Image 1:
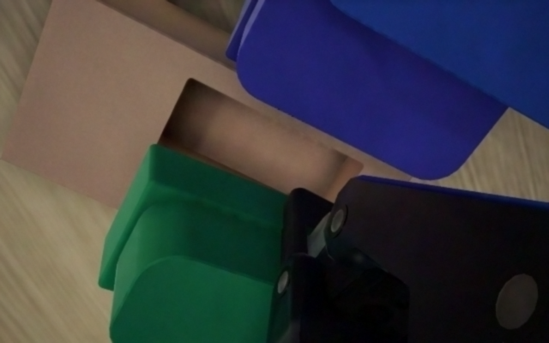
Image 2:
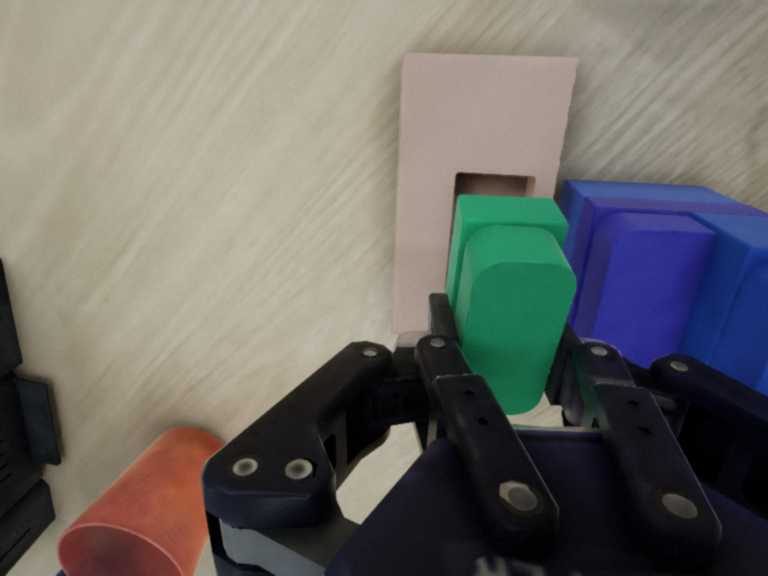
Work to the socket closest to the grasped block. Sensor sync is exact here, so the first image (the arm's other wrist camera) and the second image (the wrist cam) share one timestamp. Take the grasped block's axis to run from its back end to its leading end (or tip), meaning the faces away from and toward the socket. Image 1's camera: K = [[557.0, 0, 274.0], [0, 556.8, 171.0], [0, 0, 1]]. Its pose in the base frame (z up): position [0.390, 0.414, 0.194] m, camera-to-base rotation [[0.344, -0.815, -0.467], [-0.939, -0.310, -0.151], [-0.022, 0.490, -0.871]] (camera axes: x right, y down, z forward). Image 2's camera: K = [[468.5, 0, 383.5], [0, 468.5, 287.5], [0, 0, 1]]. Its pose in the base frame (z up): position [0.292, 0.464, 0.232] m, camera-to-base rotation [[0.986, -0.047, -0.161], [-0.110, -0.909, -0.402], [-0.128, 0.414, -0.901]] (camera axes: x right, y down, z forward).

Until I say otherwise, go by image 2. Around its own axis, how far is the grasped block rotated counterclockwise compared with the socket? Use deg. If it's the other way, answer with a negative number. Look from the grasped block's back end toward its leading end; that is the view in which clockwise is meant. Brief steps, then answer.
Across its leading end, its midline runs from (447, 274) to (534, 278)
Matched to the socket, that would run from (447, 274) to (534, 277)
So it's rolled about 1° clockwise
Answer: -1
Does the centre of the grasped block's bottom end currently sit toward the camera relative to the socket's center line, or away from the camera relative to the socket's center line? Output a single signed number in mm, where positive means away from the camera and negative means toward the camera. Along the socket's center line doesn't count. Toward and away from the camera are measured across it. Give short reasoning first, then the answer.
Image 2: leading end at (490, 276), socket at (486, 247)
Image 1: leading end at (238, 232), socket at (257, 162)
Let g be the gap along the axis, d the offset away from image 2's camera, and s the offset to the right in image 2
s ≈ -0.6 mm
In image 2 it looks 10.7 mm out along the axis: 0.34 g + 0.94 d = 10.7
In image 1 it looks 19.5 mm out along the axis: 0.48 g + 0.07 d - 0.88 s = 19.5
Solving: g = 40.0 mm, d = -3.1 mm
Answer: -3.1
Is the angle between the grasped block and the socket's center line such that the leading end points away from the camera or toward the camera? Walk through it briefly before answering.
If it were straight, the grasped block would be seen about 23° from end-on
It's seen about 34° from end-on
Its back end leans 34 - 23 = 11° away from the camera, so its leading end points toward the camera
Answer: Toward
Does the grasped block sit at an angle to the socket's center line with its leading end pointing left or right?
Left
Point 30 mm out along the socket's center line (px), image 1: (252, 212)
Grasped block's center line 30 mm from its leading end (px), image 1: (253, 310)
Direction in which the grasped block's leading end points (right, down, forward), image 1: [-0.17, -0.49, 0.86]
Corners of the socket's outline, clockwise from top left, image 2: (455, 172), (536, 176), (513, 314), (442, 308)
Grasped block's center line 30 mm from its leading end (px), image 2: (504, 328)
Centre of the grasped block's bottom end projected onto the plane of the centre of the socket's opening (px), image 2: (483, 240)
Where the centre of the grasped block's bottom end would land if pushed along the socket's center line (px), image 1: (247, 161)
